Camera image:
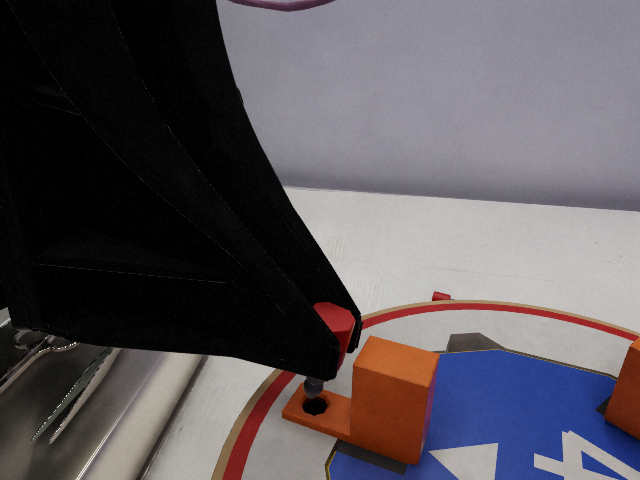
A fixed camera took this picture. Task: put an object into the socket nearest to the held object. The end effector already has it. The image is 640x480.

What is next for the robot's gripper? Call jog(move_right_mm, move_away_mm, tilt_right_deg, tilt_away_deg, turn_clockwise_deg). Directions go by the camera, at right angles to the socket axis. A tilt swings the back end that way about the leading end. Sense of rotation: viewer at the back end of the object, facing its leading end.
jog(1.3, 1.8, -11, 5, 0)
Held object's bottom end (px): [310, 395]
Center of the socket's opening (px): [314, 403]
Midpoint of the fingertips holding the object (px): [348, 318]
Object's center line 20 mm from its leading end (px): [323, 347]
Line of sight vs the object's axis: 42 degrees
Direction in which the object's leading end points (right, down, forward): [-0.19, 0.85, 0.50]
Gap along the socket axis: 4.8 mm
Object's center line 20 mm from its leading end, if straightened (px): [310, 342]
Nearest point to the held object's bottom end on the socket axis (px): [314, 391]
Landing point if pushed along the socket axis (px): [310, 407]
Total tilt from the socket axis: 12 degrees
